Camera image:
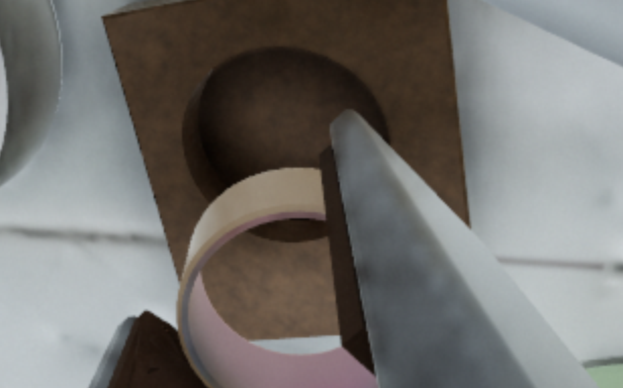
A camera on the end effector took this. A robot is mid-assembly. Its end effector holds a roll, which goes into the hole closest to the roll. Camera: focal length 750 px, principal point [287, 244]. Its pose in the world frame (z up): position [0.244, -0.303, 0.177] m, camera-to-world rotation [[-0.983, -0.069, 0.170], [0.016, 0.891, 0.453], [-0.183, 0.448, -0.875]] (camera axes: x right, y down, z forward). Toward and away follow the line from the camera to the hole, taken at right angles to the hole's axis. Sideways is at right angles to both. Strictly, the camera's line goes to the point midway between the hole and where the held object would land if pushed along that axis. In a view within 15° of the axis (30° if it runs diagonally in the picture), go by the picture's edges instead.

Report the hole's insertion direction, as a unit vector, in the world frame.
[0.00, 0.00, -1.00]
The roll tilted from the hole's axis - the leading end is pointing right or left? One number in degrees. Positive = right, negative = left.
-7
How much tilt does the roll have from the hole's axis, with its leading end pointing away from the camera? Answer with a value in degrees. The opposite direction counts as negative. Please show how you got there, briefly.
Leading end at [299, 267]
10 mm back along its center line: [299, 297]
If it were straight, that would be at [286, 303]
The difference has a component of 9.3 px closer to the camera
At about 6.33 px/mm, that's 9.3 / 6.33 = 1.5 mm
Its tail end leans asin(1.5 / 10) = 9° that way, so its leading end points farther from the camera
Final answer: 9
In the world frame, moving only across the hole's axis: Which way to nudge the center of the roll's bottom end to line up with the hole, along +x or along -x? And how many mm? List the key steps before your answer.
Move right ≈ -10.1 mm, along [-0.92, 0.39, 0.00]
Move farther from the camera ≈ -3.9 mm, along [0.39, 0.92, 0.00]
x: -10.1 × -0.92 + -3.9 × 0.39 = 7.8 mm
Final answer: +x, 7.8 mm
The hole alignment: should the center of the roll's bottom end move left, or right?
left
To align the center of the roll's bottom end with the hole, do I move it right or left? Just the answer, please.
left
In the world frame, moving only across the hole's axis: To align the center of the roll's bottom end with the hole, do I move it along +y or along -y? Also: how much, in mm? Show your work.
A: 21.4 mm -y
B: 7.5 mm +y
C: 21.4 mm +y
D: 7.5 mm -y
Move right ≈ -10.1 mm, along [-0.92, 0.39, 0.00]
Move farther from the camera ≈ -3.9 mm, along [0.39, 0.92, 0.00]
y: -10.1 × 0.39 + -3.9 × 0.92 = -7.5 mm
Final answer: D
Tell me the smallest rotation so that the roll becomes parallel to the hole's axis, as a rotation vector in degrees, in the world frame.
[-5, 10, 0]
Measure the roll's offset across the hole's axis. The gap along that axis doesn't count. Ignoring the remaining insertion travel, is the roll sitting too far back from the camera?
Yes.
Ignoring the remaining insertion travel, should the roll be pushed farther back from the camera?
No.
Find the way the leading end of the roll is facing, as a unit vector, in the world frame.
[0.17, 0.09, -0.98]
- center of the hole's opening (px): [283, 147]
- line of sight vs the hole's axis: 22°
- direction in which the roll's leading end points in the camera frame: [0.02, -0.37, 0.93]
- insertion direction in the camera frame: [0.18, -0.45, 0.87]
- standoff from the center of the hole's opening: 29.6 mm
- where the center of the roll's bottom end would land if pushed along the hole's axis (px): [327, 189]
